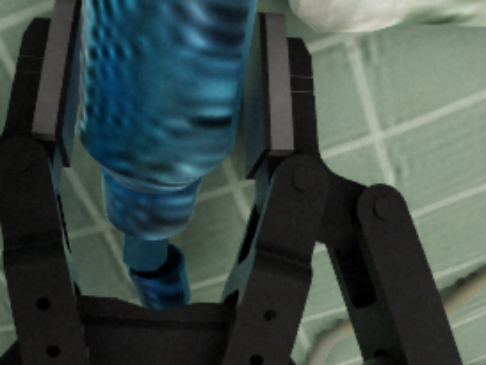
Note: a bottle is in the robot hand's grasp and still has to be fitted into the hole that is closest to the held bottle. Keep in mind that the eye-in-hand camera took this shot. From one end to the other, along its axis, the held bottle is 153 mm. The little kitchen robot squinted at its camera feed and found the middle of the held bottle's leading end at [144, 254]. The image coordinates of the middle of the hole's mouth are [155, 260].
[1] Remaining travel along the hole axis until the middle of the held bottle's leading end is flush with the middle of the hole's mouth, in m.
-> 0.0031 m
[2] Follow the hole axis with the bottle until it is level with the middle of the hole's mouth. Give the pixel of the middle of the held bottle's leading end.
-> [146, 261]
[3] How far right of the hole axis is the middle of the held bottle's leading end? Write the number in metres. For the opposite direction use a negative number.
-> -0.0029
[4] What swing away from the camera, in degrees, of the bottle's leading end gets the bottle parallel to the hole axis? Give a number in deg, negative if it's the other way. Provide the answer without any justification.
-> -8.9
